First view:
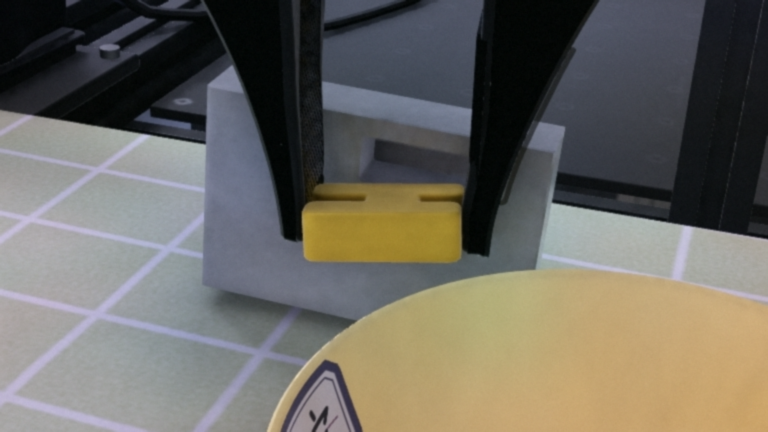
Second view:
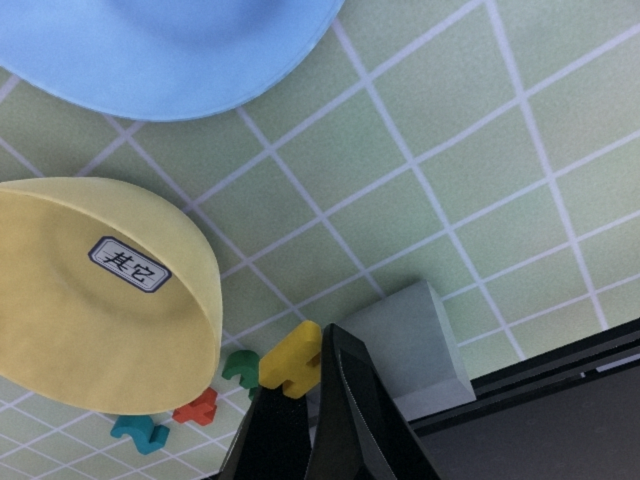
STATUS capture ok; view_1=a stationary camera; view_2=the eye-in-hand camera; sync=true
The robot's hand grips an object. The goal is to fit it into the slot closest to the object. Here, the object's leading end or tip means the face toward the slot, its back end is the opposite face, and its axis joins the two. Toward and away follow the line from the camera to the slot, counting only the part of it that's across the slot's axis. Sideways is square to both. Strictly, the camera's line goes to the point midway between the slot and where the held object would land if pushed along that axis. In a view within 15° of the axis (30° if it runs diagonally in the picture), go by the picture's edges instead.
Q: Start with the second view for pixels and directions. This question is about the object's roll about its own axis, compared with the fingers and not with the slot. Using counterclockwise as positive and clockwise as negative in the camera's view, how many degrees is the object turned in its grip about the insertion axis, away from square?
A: +4°

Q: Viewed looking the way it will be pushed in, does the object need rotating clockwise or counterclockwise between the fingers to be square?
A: clockwise

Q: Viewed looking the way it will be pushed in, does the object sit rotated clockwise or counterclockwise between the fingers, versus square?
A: counterclockwise

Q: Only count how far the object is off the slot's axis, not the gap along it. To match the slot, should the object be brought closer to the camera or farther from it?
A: Farther

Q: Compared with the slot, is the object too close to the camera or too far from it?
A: Too close

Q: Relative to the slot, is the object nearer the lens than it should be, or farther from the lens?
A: Nearer

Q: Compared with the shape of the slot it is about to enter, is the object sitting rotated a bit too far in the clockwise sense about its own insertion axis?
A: No

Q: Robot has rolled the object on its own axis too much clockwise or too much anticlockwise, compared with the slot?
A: anticlockwise

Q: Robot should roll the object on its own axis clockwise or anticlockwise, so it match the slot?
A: clockwise

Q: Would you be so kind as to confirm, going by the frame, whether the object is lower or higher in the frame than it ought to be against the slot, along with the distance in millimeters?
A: Higher, 5.7 mm

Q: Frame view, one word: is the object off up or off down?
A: up

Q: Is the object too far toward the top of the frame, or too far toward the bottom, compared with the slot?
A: Too far toward the top

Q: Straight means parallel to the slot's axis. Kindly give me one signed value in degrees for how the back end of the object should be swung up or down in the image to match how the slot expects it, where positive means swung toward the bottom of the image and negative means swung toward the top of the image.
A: -12°

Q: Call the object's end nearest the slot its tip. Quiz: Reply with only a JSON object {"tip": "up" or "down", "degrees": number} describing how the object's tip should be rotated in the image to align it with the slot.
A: {"tip": "down", "degrees": 12}
